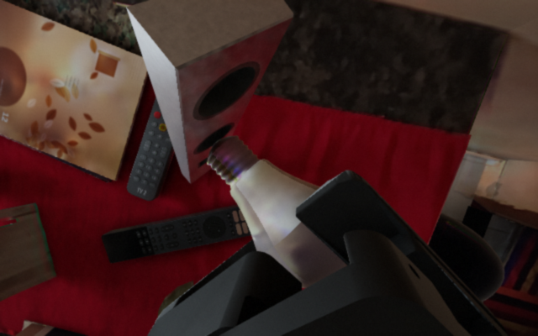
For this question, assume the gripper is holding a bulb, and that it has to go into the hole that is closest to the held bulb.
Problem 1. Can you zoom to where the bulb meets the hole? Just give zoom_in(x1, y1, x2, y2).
zoom_in(150, 110, 320, 280)
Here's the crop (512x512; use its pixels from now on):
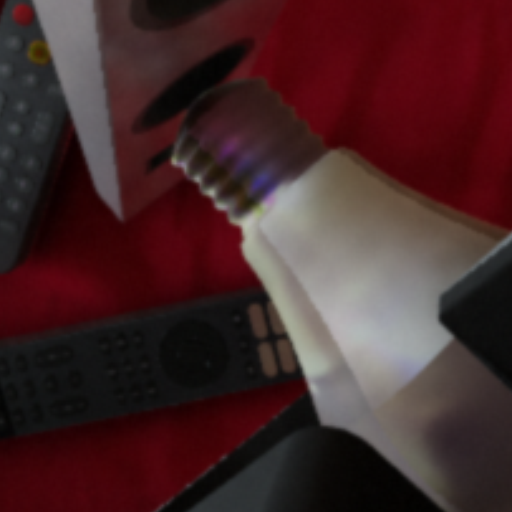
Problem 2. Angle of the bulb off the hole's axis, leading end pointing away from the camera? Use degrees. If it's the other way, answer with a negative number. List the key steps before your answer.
If it were straight, the bulb would be seen about 80° from end-on
It's seen about 73° from end-on
Its rear end leans 80 - 73 = 7° closer to the camera, so its leading end points farther from the camera
So: 7
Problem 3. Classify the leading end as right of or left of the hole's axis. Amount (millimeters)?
0.9 mm left
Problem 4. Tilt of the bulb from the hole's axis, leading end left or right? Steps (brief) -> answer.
Leading end at (201, 101)
50 mm back along its center line: (366, 272)
If it were straight, that would be at (348, 283)
The difference has a component of 20.2 px right
At about 4.71 px/mm, that's 20.2 / 4.71 = 4.3 mm
Its rear end leans asin(4.3 / 50) = 5° that way, so its leading end points left
So: Left
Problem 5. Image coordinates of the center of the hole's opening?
(195, 86)
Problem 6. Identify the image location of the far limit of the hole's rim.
(202, 96)
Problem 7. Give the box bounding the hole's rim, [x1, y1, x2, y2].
[141, 45, 246, 126]
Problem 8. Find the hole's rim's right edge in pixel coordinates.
(246, 47)
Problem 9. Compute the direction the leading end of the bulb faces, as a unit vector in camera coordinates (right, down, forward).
[-0.70, -0.72, 0.03]
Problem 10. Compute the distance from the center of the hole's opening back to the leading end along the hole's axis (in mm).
4.3
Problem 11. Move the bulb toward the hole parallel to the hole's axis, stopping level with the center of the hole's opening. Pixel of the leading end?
(188, 85)
